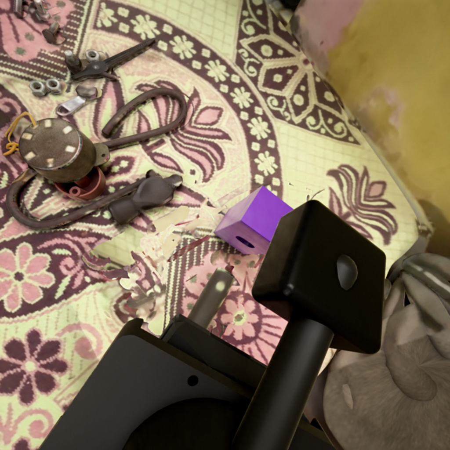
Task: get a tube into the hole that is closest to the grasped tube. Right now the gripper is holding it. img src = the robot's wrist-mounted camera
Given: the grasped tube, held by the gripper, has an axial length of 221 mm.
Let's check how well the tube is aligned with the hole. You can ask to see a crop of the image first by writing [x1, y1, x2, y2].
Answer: [150, 200, 300, 350]
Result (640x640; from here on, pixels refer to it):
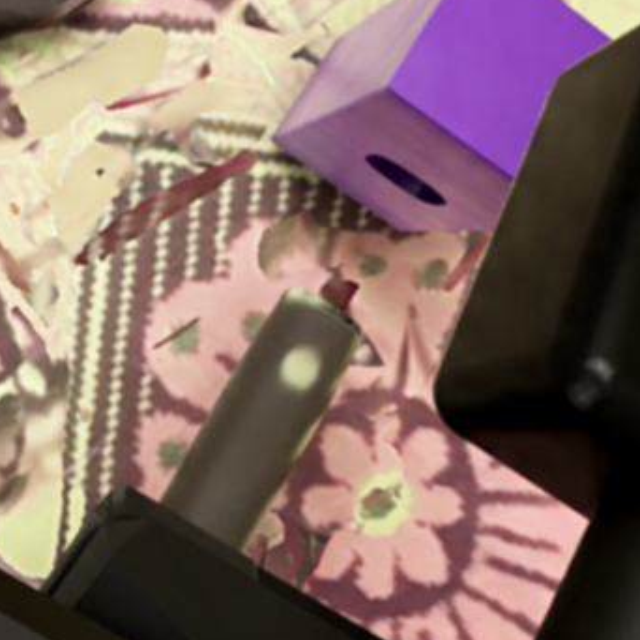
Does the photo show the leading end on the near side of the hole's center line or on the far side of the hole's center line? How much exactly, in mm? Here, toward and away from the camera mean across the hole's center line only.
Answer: near side, 5.7 mm
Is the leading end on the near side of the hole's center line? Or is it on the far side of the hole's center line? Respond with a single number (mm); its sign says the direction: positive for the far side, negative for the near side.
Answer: -5.7
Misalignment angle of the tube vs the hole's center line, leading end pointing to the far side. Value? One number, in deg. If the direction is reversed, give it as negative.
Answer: 4
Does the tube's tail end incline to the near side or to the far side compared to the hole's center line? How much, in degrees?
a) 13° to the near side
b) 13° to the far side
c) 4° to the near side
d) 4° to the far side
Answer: c
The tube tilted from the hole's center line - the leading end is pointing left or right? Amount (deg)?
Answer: left, 1°
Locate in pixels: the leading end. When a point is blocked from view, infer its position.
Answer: (327, 307)
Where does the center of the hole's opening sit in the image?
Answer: (405, 180)
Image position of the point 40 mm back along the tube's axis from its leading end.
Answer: (224, 486)
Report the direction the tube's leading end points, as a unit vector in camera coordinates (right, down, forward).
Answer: [0.50, -0.80, 0.33]
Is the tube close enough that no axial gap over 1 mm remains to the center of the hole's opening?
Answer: no
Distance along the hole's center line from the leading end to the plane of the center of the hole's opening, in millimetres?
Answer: 33.3 mm
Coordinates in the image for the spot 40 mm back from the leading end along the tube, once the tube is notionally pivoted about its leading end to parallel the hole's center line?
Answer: (221, 482)
